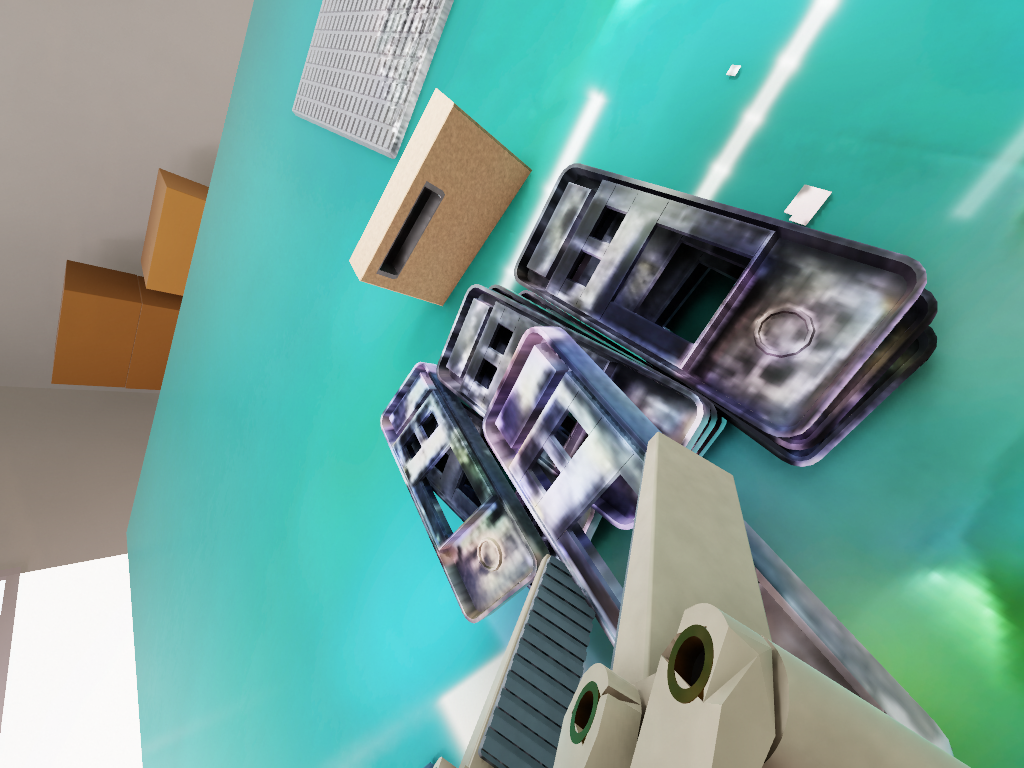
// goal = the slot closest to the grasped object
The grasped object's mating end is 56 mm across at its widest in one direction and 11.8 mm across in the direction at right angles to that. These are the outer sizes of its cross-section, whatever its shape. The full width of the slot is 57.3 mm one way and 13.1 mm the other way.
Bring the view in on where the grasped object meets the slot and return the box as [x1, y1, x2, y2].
[260, 0, 880, 620]
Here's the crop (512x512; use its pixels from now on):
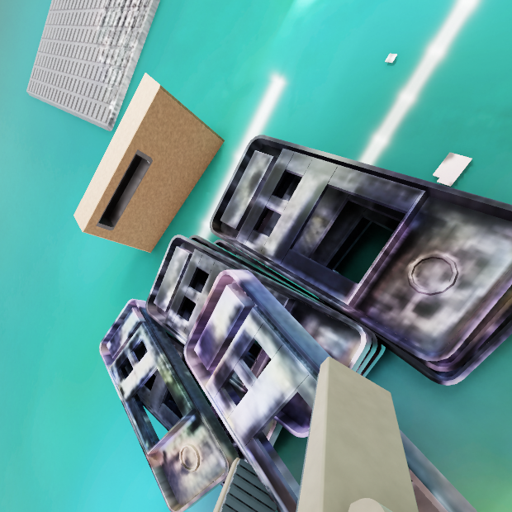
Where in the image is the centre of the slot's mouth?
(123, 193)
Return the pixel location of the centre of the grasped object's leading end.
(209, 311)
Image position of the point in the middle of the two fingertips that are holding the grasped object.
(298, 428)
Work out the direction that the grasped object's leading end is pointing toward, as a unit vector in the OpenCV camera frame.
[-0.50, -0.68, 0.53]
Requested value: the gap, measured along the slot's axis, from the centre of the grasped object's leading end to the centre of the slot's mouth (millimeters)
136.2 mm
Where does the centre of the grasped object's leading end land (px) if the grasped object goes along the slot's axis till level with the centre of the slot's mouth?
(107, 169)
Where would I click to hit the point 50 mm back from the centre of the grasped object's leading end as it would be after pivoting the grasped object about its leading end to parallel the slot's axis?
(275, 402)
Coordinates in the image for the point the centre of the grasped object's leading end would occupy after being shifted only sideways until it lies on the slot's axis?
(221, 329)
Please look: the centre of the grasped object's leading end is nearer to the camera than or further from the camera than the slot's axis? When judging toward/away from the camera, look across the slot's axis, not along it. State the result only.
Nearer
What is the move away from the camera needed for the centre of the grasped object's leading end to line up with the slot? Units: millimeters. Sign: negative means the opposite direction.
+21.9
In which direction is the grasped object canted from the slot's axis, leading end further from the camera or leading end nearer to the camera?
Further
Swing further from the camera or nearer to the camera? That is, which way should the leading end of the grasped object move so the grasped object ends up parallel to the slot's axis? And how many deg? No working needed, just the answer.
Nearer, 2.8 deg
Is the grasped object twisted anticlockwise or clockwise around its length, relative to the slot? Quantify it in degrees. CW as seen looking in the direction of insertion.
Anticlockwise, 16.3 deg
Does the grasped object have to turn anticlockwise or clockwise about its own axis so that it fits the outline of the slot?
Clockwise
